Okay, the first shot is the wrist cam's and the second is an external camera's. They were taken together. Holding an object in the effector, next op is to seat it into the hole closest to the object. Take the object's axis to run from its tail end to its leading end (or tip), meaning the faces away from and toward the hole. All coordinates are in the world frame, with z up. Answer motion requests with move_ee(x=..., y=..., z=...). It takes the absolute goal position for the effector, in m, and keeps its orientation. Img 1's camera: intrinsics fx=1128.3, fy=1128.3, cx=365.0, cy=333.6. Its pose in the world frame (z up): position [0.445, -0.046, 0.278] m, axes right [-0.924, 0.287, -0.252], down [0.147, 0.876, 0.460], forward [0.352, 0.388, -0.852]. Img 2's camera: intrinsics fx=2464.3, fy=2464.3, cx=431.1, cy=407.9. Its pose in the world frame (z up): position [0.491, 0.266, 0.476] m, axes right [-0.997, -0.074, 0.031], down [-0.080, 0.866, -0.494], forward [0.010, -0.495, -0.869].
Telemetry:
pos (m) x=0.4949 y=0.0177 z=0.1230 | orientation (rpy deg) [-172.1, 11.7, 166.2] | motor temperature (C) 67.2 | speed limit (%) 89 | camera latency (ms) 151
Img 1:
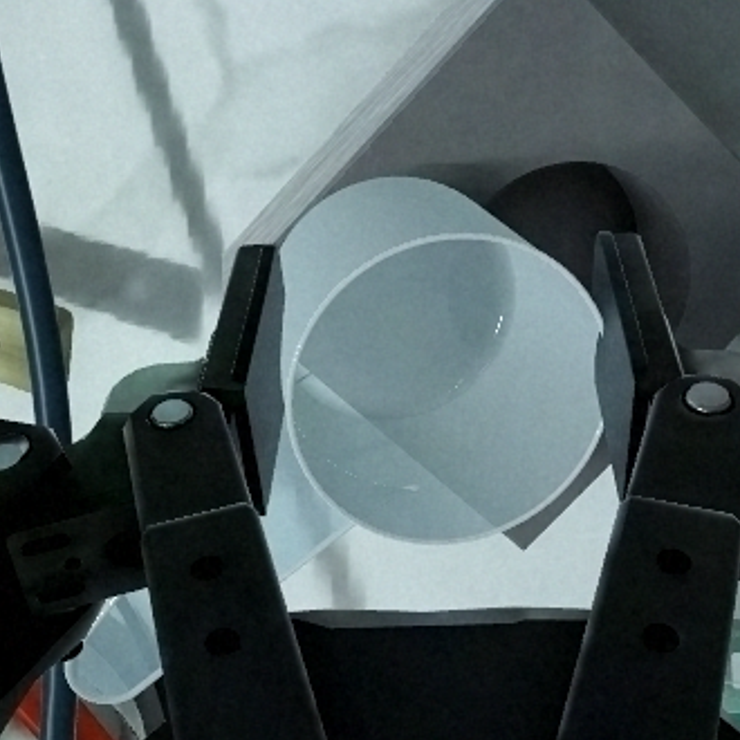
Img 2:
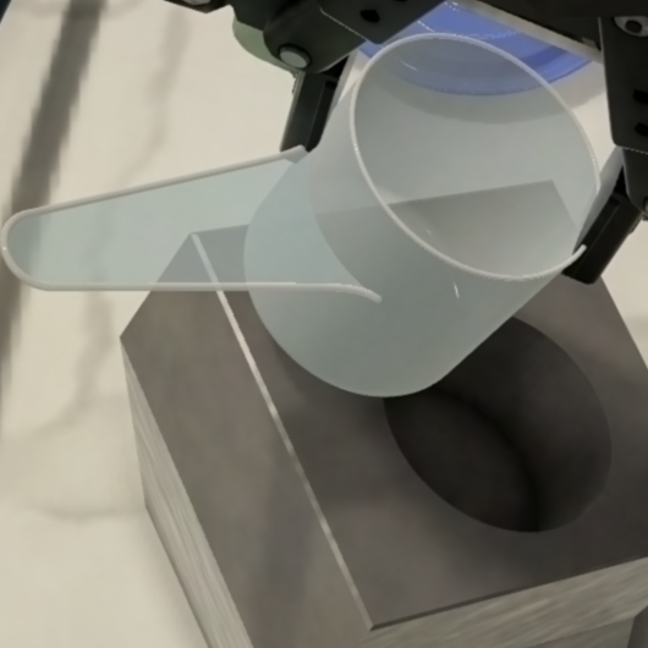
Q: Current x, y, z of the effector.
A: x=0.4949 y=0.0177 z=0.1230
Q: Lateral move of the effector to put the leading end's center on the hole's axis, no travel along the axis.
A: move_ee(x=0.4635, y=0.0294, z=0.1100)
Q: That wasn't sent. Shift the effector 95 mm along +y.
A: move_ee(x=0.4949, y=0.1127, z=0.1230)
